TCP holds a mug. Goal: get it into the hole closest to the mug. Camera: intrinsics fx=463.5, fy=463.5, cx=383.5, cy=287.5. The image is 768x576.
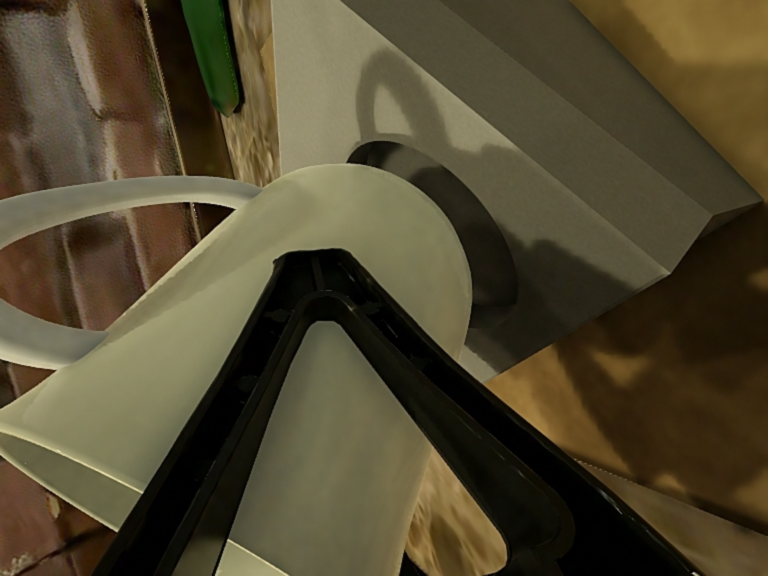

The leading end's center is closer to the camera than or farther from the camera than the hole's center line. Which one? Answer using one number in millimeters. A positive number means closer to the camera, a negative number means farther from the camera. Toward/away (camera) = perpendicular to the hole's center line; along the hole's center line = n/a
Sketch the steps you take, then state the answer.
Leading end at [370, 249], hole at [421, 243]
Gap along the axis ≈ 14.5 mm
Pushed straight in, it lands at [399, 225]
Its miss has a component of 4.5 px farther from the camera
Scale that way ≈ 1.47 px/mm
Offset = 4.5 / 1.47 = 3.1 mm
=> -3.1
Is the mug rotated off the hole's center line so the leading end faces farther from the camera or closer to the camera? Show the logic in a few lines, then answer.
If it were straight, the mug would be seen about 65° from end-on
It's seen about 47° from end-on
Its tail end leans 65 - 47 = 18° closer to the camera, so its leading end points farther from the camera
=> farther
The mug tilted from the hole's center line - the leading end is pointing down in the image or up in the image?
up
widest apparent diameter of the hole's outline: 227 px
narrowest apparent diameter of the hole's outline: 119 px
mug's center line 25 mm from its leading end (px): [338, 301]
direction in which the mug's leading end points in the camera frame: [0.37, -0.68, 0.64]
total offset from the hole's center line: 10.1 mm
